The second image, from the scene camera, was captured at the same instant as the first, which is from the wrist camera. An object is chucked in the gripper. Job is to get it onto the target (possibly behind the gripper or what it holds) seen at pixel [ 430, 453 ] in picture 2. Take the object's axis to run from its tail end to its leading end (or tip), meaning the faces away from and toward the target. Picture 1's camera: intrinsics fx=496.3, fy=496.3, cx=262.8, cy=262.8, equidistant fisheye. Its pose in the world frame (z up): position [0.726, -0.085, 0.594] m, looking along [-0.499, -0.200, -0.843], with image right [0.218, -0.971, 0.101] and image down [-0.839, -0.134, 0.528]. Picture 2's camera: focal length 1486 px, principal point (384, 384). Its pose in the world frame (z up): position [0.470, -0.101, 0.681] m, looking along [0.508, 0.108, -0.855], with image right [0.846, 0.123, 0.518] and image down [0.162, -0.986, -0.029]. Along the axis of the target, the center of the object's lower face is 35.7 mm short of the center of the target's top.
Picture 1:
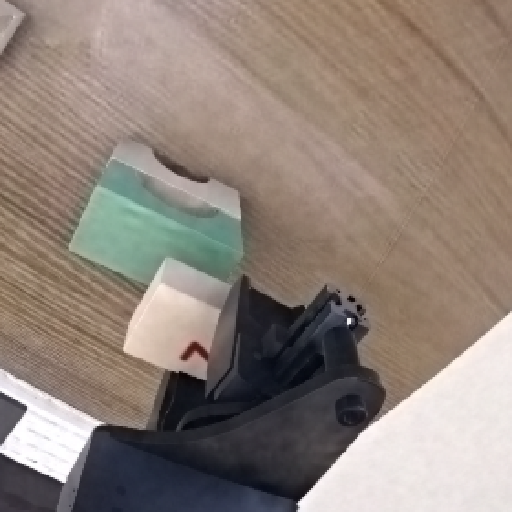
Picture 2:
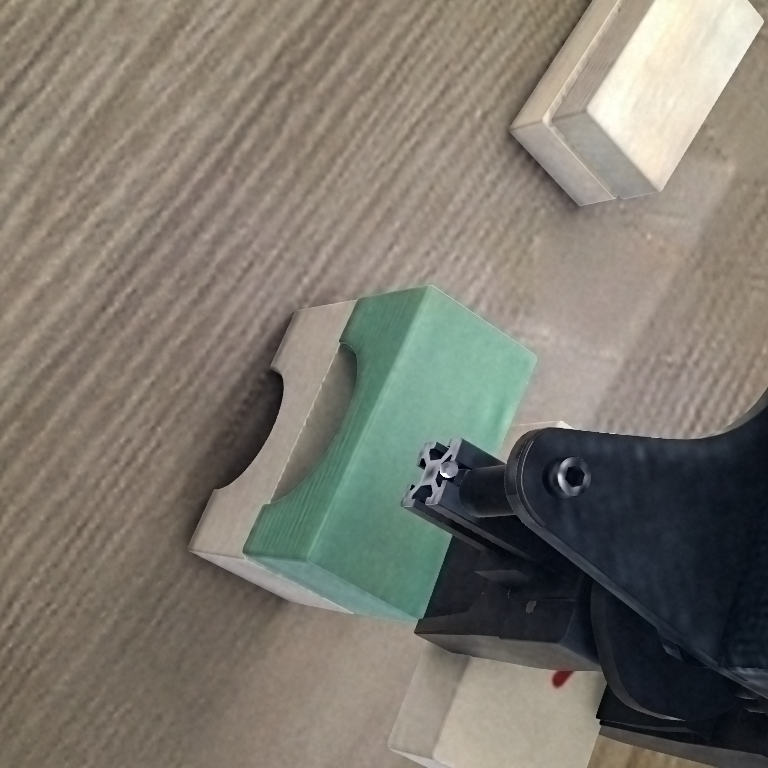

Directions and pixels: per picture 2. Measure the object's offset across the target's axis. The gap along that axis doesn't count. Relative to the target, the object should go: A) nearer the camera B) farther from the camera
B
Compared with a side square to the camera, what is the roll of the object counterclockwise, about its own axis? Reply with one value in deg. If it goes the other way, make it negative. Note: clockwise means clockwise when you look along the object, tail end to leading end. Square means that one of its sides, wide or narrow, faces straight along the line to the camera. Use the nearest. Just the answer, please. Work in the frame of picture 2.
-19
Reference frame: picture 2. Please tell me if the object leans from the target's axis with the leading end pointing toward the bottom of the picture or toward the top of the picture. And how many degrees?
Down, 3 degrees
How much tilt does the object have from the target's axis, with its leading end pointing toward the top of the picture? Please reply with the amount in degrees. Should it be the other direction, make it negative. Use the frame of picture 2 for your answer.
-3
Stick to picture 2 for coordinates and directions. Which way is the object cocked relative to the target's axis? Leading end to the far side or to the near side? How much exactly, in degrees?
Far side, 1 degree
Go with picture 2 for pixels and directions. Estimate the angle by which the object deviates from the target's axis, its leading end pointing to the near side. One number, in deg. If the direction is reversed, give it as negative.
-1
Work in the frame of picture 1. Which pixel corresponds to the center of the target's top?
(154, 253)
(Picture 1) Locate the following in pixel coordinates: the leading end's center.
(232, 326)
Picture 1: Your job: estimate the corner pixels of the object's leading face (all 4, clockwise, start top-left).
(167, 253), (333, 330), (284, 384), (129, 320)
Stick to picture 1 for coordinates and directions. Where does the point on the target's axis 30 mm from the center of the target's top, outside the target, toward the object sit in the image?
(147, 300)
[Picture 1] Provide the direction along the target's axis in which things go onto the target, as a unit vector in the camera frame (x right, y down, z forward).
[-0.10, -0.53, 0.84]
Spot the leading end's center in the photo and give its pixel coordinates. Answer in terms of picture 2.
(512, 614)
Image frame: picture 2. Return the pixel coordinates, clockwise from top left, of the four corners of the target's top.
(431, 280), (542, 355), (428, 628), (305, 561)
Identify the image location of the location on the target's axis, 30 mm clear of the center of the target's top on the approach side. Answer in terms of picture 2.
(520, 455)
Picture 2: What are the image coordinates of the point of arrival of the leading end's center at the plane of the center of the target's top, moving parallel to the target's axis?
(404, 595)
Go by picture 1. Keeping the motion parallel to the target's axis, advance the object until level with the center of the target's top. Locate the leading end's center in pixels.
(227, 267)
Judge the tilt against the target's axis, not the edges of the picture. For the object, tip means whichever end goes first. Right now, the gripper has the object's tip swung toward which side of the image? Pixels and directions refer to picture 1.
Right
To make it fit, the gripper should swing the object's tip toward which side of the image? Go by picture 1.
Left
